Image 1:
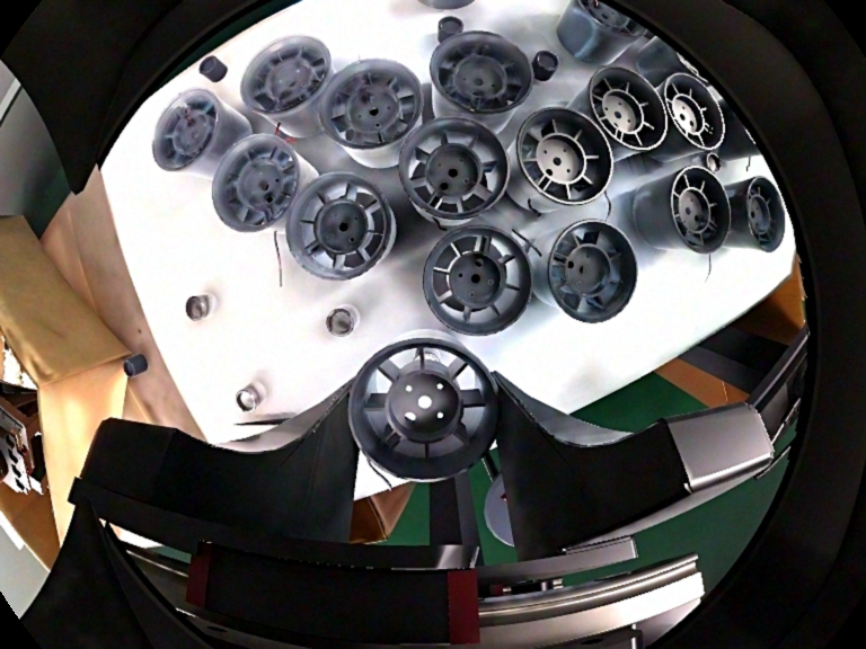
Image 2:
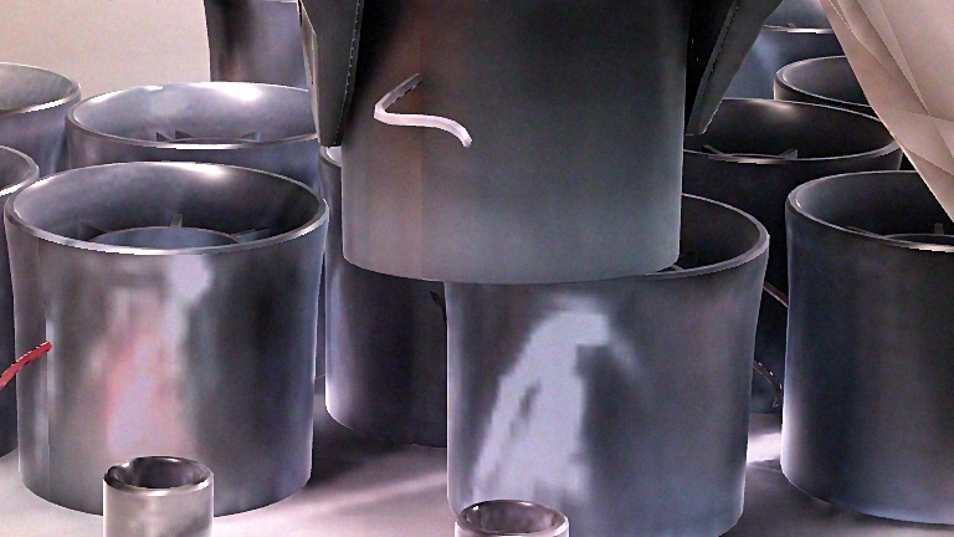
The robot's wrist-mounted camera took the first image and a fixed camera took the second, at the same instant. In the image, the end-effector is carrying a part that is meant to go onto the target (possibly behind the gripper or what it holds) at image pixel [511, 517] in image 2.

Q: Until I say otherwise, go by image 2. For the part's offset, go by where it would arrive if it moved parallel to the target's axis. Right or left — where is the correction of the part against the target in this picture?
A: Right
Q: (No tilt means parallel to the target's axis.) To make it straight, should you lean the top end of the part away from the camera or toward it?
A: toward
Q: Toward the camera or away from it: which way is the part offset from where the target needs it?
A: Away
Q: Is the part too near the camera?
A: No
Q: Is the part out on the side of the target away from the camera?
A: Yes
